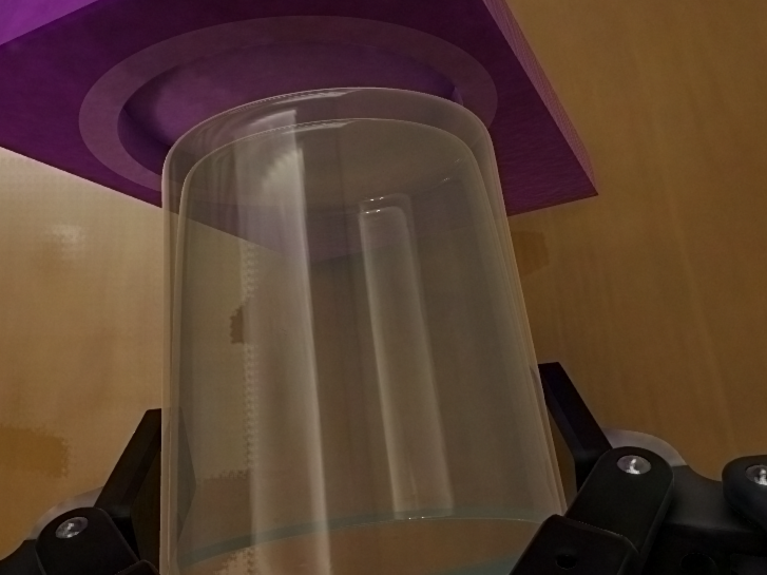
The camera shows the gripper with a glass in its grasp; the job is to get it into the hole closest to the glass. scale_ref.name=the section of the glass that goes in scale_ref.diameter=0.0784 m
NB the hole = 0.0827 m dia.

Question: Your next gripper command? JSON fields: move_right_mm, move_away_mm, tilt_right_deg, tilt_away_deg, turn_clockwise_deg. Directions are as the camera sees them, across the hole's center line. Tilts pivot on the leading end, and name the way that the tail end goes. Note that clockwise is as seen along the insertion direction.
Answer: {"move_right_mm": -7.6, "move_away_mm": -0.3, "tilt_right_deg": -1, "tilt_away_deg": -3, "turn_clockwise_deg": 0}
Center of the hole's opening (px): (295, 135)
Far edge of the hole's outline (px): (302, 195)
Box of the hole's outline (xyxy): [117, 40, 463, 195]
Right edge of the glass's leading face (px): (476, 136)
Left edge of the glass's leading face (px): (174, 163)
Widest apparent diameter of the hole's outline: 347 px
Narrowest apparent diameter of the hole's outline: 154 px
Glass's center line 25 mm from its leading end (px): (337, 249)
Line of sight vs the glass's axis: 69 degrees
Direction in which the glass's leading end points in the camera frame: [-0.11, -0.94, 0.33]
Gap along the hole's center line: 4.5 mm
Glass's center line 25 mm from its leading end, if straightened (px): (336, 248)
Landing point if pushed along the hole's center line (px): (326, 133)
